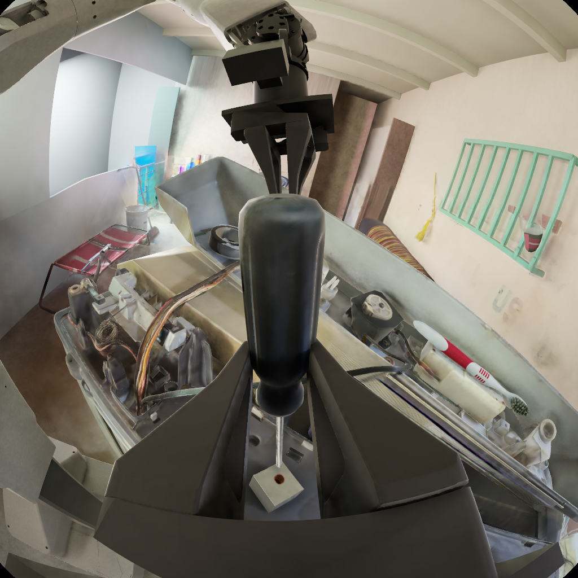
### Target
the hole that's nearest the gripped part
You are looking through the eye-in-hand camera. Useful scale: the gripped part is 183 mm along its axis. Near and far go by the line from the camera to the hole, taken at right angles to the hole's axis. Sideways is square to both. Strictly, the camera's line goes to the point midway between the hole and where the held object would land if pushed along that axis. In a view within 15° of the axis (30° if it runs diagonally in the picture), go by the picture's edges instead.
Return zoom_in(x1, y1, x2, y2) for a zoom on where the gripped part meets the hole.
zoom_in(240, 420, 340, 520)
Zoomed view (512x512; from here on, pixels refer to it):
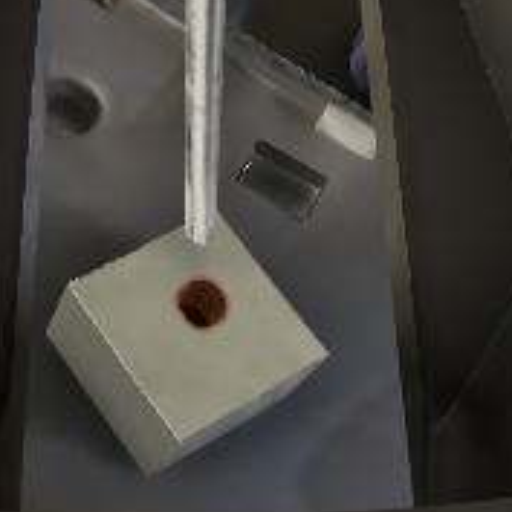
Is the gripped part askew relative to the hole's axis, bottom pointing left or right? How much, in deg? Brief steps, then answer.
Bottom at (200, 244)
50 mm back along its center line: (197, 85)
If it were straight, that would be at (291, 96)
The difference has a component of 84.4 px left
At about 8.63 px/mm, that's 84.4 / 8.63 = 9.8 mm
Its back end leans asin(9.8 / 50) = 11° that way, so its bottom points right
Answer: 11° right
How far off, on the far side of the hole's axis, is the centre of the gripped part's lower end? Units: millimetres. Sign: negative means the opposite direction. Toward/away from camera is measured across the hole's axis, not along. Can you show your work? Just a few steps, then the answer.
Bottom at (200, 244), hole at (202, 303)
Gap along the axis ≈ 0.7 mm
Pushed straight in, it lands at (199, 246)
Its miss has a component of 47.8 px to the far side
Scale that way ≈ 6.18 px/mm
Offset = 47.8 / 6.18 = 7.7 mm
Answer: 7.7
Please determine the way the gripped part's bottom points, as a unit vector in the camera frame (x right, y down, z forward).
[-0.02, 0.86, 0.50]
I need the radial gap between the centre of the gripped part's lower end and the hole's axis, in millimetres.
9.1
